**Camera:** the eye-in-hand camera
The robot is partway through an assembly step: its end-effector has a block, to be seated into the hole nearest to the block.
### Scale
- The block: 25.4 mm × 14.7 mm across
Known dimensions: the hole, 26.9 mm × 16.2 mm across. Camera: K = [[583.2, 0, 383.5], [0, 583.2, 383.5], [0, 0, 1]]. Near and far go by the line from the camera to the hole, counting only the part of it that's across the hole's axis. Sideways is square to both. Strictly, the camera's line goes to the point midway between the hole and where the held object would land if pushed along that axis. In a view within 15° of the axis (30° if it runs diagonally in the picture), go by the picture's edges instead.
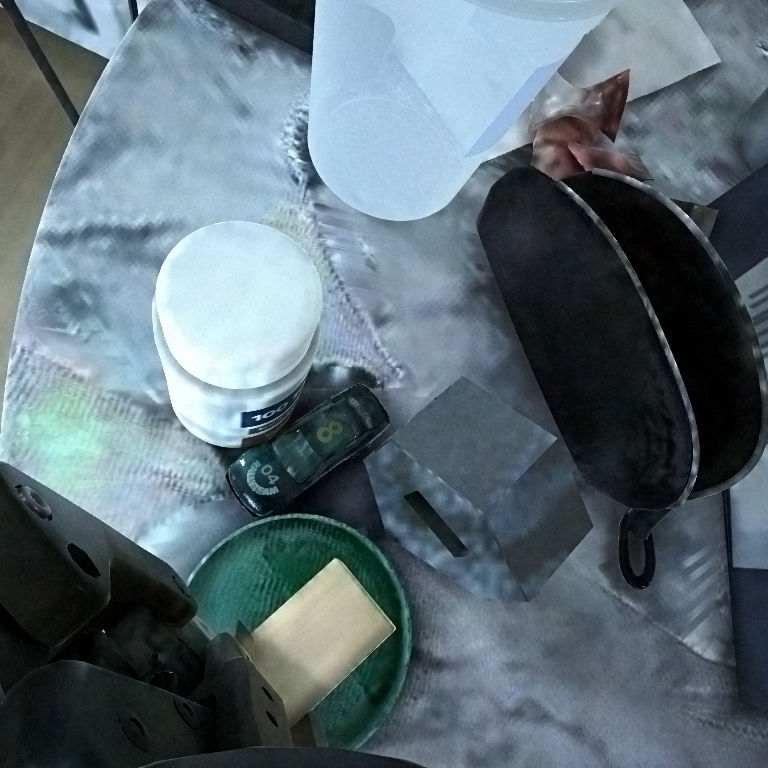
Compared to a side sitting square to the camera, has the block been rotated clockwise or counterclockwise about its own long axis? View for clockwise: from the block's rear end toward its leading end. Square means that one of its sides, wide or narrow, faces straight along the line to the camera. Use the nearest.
counterclockwise
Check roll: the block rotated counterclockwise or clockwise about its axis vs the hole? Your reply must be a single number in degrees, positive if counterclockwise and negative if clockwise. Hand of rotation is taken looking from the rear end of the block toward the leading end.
15
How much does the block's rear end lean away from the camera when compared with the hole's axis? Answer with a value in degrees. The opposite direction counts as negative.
11
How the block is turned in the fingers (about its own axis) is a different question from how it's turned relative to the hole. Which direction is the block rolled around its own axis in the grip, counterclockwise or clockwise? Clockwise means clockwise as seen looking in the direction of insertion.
counterclockwise
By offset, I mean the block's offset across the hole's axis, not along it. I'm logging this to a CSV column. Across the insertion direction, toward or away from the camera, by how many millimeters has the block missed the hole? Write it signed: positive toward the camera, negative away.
10.5
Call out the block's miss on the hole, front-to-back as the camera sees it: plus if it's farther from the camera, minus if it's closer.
-10.5 mm
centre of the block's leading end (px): [366, 593]
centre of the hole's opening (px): [436, 525]
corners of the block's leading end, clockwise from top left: [335, 556], [342, 561], [397, 628], [394, 629]
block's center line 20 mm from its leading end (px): [313, 642]
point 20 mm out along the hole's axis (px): [393, 567]
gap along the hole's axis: 32.9 mm
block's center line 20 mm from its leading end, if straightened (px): [314, 645]
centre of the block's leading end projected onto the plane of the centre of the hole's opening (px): [443, 517]
